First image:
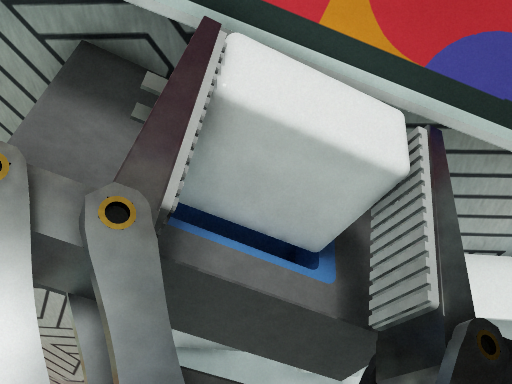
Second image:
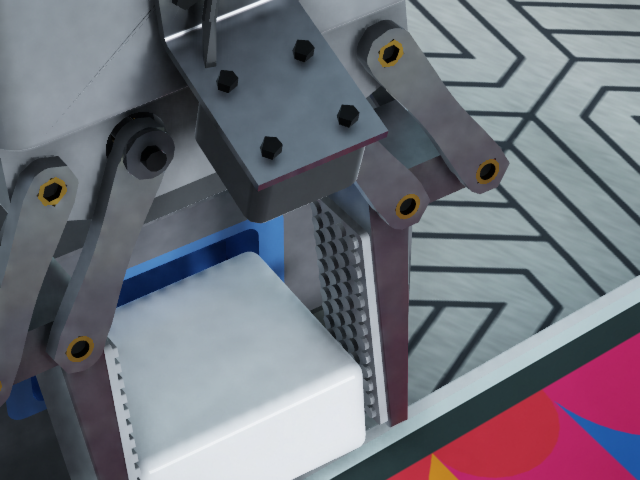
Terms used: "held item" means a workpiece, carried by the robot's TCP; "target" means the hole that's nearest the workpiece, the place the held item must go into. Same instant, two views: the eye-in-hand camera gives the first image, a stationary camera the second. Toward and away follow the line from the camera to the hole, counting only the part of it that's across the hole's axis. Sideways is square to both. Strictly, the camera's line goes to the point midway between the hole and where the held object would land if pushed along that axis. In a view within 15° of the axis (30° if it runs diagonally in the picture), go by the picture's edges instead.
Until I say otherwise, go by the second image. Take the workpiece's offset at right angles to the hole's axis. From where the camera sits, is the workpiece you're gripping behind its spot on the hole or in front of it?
Behind

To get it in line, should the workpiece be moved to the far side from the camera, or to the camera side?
To the camera side, 3 mm.

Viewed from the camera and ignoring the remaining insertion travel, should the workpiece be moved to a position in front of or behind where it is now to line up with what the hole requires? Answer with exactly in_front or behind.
in_front

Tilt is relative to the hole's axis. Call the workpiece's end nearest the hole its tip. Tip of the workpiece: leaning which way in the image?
Left

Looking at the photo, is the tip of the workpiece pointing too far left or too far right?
It's pointing too far left.

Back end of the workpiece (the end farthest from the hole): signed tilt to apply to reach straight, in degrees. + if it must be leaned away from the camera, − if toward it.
5°

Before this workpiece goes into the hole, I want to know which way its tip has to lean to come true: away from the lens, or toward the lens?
Toward the lens

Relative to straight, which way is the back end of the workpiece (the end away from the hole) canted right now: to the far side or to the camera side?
Camera side

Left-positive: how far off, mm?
1 mm

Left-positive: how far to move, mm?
-1 mm
